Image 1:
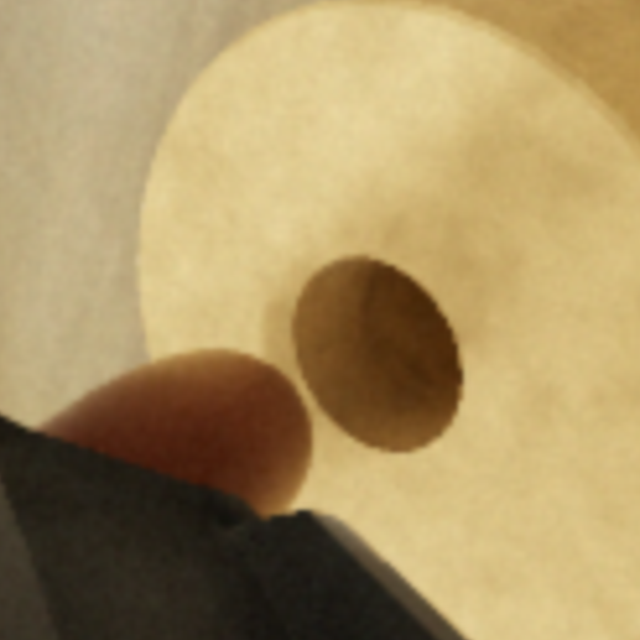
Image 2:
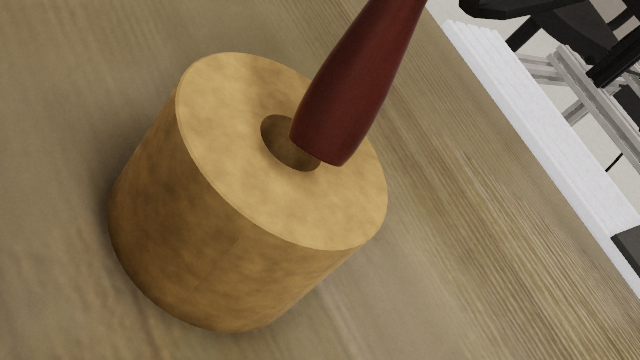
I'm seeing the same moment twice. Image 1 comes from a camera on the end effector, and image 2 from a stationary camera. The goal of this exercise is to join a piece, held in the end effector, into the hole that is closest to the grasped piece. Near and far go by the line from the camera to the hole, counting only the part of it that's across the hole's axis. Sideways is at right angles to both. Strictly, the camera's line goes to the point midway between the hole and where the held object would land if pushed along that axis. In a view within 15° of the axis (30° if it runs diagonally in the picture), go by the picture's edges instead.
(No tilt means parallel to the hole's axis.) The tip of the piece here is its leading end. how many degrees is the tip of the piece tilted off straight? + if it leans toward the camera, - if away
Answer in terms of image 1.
-27.4°
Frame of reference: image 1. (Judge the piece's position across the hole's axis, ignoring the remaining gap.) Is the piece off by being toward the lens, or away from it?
Away from the lens, 12 mm.
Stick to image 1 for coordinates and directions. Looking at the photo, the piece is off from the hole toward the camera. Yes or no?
No
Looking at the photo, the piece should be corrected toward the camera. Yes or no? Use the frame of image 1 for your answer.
Yes
